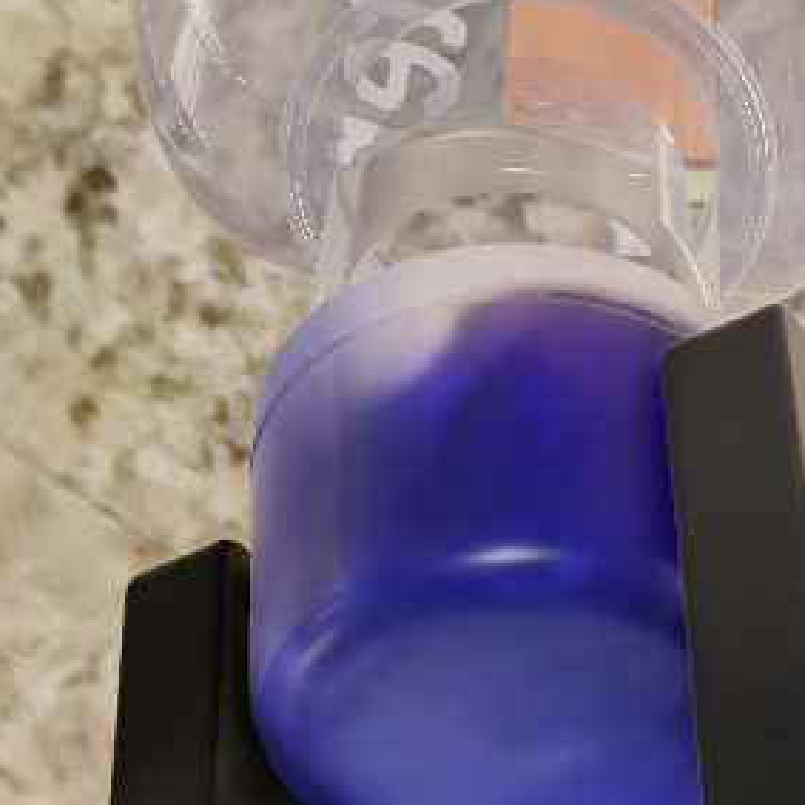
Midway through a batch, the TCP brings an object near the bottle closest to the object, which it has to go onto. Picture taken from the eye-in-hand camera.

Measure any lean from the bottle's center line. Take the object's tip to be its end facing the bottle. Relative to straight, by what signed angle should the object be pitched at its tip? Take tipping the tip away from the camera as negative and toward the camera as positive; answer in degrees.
-9°
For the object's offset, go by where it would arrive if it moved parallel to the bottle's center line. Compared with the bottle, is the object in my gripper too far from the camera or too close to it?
It's too far from the camera.
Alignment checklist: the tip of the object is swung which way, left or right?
left
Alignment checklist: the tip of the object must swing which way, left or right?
right
